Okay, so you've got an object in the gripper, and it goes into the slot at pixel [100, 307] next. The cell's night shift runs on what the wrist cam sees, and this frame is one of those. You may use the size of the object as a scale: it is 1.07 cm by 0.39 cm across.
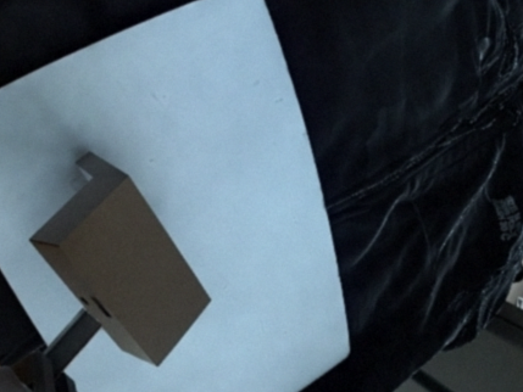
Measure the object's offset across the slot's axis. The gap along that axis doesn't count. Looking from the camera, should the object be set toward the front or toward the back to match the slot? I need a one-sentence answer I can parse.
It should be set toward the back.
